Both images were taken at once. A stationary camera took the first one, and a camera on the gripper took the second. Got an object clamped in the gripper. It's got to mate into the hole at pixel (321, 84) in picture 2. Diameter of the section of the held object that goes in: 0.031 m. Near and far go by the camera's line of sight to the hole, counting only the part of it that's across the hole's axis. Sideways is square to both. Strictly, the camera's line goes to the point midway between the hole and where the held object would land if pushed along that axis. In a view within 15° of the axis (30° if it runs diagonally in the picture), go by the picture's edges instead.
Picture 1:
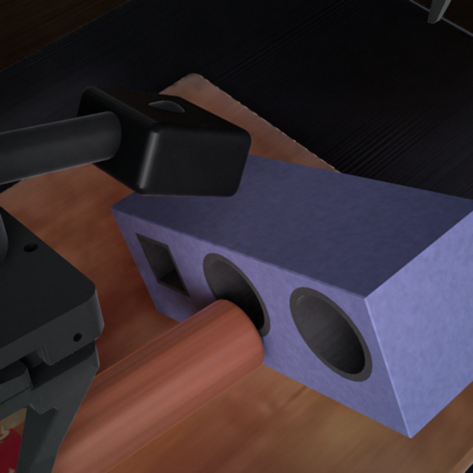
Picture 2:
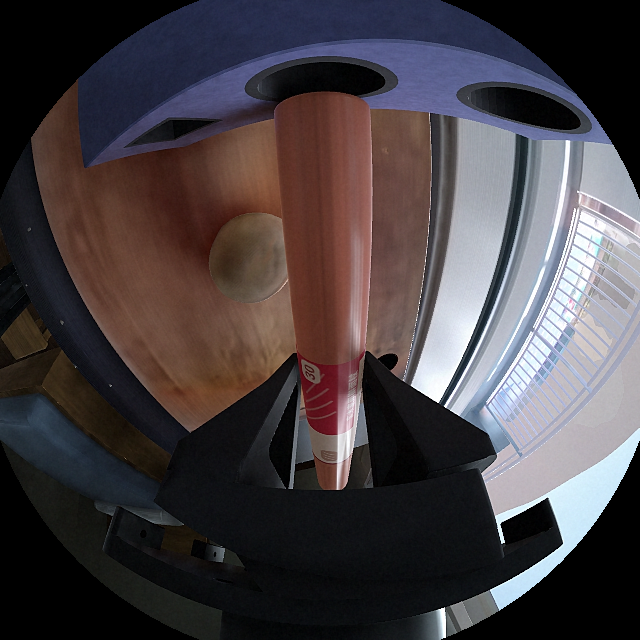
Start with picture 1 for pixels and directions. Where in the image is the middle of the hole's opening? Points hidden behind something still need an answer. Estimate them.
(235,295)

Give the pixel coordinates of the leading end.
(240,332)

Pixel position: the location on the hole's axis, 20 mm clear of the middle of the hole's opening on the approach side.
(195,324)

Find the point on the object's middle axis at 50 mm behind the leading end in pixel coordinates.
(137,399)

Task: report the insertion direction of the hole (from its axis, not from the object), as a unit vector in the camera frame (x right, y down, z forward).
[0.74, -0.52, 0.43]

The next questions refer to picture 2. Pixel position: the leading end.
(321,105)

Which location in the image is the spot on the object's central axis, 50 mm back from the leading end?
(327,242)

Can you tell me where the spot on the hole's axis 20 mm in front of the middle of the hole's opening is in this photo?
(326,152)

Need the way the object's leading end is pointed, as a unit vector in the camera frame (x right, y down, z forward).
[-0.05, -0.84, -0.54]

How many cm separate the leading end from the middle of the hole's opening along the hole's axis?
0.17 cm

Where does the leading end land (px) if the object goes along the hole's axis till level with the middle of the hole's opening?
(321,101)

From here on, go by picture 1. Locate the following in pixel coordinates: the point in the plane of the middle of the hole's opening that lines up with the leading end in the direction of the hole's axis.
(243,329)

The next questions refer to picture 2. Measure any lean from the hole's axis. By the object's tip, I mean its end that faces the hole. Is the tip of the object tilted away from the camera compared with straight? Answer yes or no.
yes

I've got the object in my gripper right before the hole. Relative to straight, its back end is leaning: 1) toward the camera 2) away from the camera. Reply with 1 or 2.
1

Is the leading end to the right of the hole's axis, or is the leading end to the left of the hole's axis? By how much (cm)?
left, 0.04 cm

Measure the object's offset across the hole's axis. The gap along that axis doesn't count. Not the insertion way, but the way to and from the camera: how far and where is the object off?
19.1 mm too far from the camera

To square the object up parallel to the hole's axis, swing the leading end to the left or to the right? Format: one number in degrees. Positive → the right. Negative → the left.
-1
